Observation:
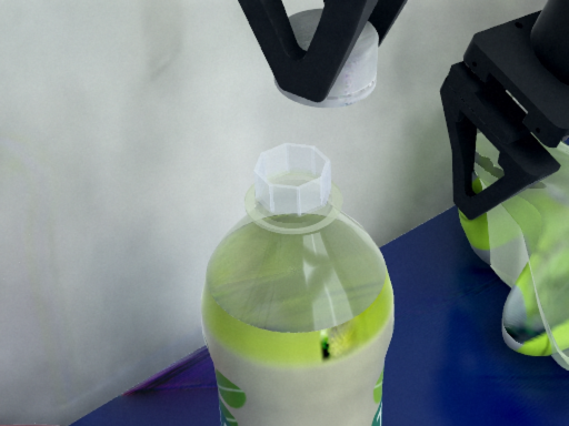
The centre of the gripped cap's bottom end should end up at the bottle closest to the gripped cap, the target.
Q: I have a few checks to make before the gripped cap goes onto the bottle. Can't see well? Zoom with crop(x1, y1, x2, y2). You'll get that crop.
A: crop(180, 0, 460, 280)
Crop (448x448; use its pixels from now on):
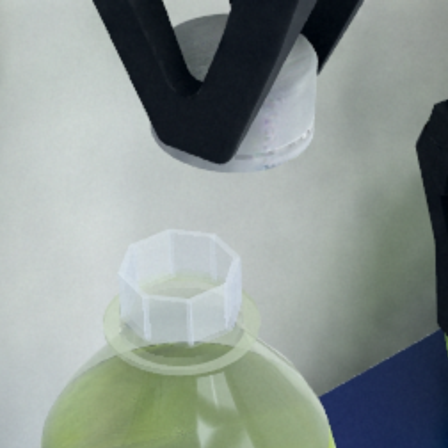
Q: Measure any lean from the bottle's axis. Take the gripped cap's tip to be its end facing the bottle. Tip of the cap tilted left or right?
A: Left
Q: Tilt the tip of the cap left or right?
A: Right
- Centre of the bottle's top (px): (178, 265)
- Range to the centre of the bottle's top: 42.7 cm
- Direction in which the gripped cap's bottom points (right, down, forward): [-0.02, 0.77, 0.64]
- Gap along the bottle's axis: 33.7 mm
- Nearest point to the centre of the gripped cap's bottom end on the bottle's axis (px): (171, 124)
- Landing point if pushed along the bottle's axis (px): (236, 266)
